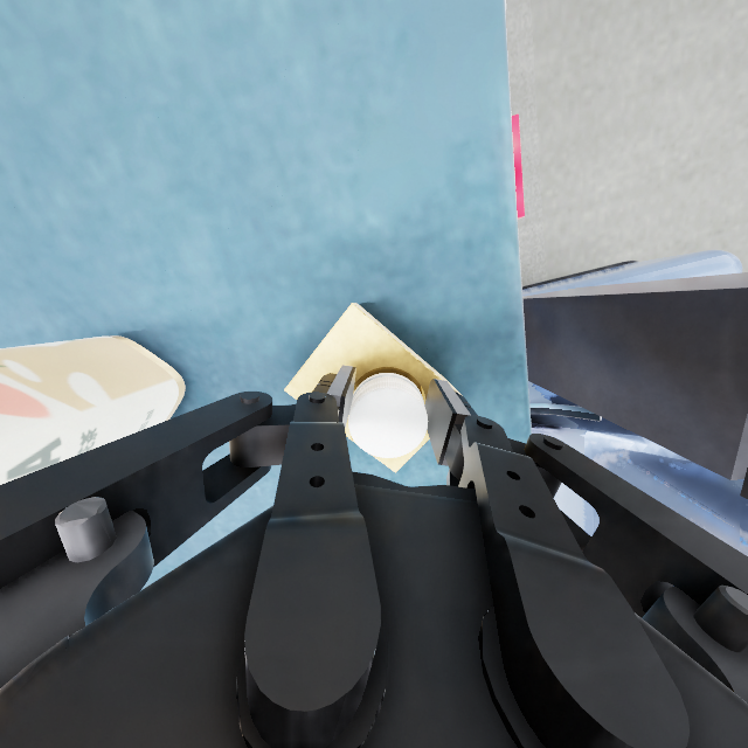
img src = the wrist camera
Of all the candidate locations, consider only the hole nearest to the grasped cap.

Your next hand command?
It's lined up and straight, so guide it straight in.

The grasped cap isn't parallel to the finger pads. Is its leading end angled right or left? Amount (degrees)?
0°
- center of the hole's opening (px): (386, 404)
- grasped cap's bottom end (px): (387, 407)
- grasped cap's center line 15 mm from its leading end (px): (387, 421)
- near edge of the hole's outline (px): (382, 367)
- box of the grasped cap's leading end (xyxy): [350, 372, 423, 439]
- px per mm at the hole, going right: 1.9
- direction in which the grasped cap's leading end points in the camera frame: [0.02, -0.29, 0.96]
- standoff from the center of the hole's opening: 3 mm
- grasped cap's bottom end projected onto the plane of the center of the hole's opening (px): (386, 404)
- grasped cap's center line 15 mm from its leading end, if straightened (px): (388, 420)
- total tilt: 2°
